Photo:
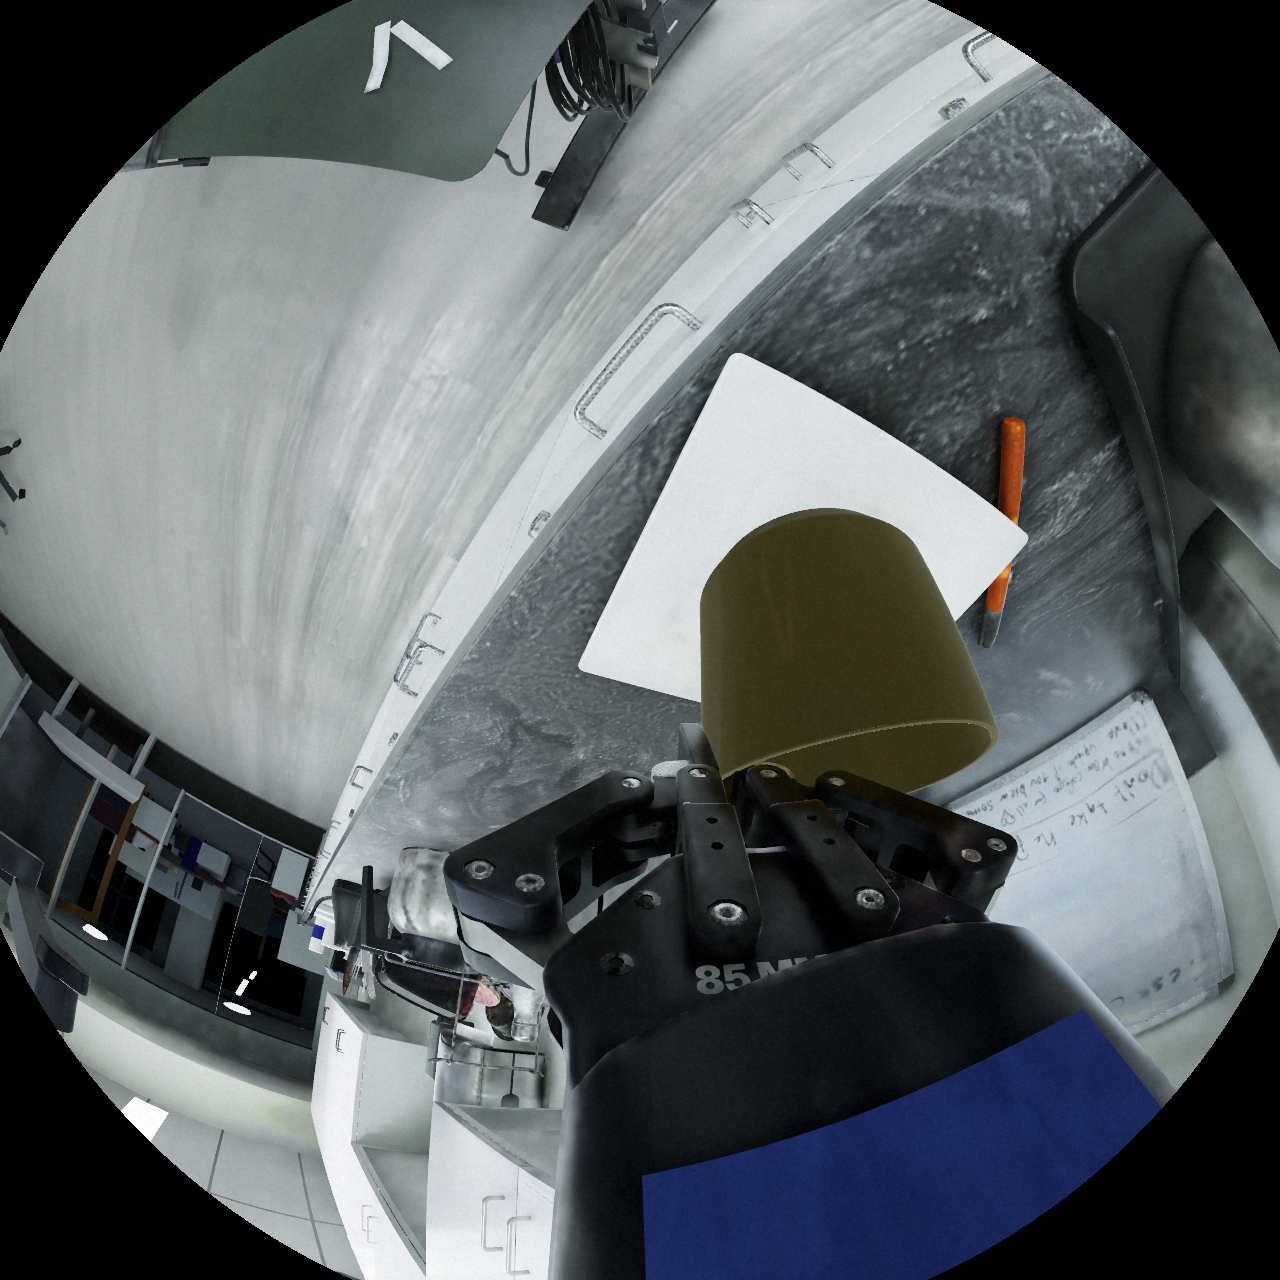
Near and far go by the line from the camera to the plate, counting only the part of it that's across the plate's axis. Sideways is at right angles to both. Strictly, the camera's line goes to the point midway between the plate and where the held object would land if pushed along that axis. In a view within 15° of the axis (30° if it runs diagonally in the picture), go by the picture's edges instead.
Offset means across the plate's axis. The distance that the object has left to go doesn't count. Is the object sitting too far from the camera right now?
No

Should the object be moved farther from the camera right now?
Yes

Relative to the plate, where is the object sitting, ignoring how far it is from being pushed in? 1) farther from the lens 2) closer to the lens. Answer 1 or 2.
2

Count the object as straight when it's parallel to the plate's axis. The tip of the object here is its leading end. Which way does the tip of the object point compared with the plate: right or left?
Right

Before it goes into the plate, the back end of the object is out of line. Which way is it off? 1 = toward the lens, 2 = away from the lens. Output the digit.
2

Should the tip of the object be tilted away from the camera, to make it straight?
Yes

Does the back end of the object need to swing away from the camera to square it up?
No
